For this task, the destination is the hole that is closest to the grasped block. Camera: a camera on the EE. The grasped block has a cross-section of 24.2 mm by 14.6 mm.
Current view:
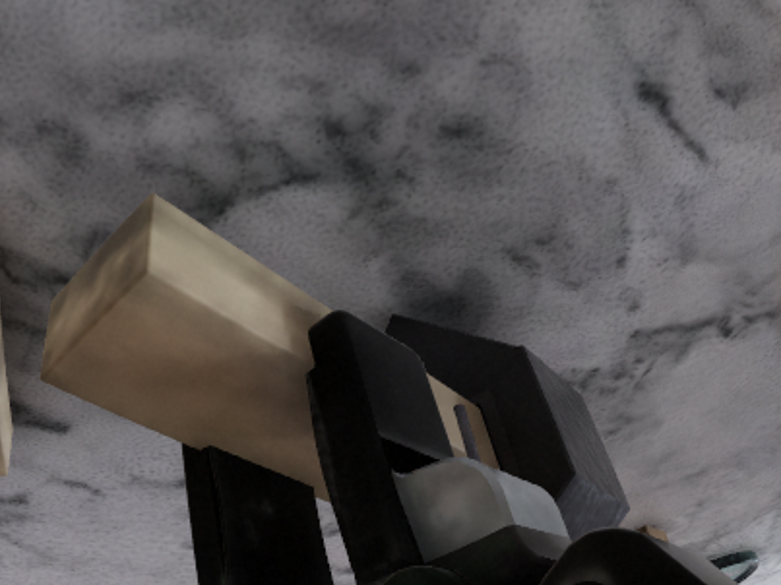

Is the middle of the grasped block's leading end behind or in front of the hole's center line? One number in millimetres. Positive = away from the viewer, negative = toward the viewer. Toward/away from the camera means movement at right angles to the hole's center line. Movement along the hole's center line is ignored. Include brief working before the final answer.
Leading end at x=438, y=469, hole at x=437, y=469
Gap along the axis ≈ 3.5 mm
Pushed straight in, it lands at x=448, y=474
Its miss has a component of 12.2 px toward the viewer
Scale that way ≈ 4.02 px/mm
Offset = 12.2 / 4.02 = 3.0 mm
Answer: -3.0

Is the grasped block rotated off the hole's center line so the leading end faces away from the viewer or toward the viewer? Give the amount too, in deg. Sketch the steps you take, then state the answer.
If it were straight, the grasped block would be seen about 39° from end-on
It's seen about 40° from end-on
Its tail end leans 40 - 39 = 1° away from the viewer, so its leading end points toward the viewer
Answer: Toward, 1 degree
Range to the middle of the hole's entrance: 14.0 cm
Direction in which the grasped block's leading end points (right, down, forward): [0.62, 0.39, 0.68]
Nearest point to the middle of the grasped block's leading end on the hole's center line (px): x=427, y=464
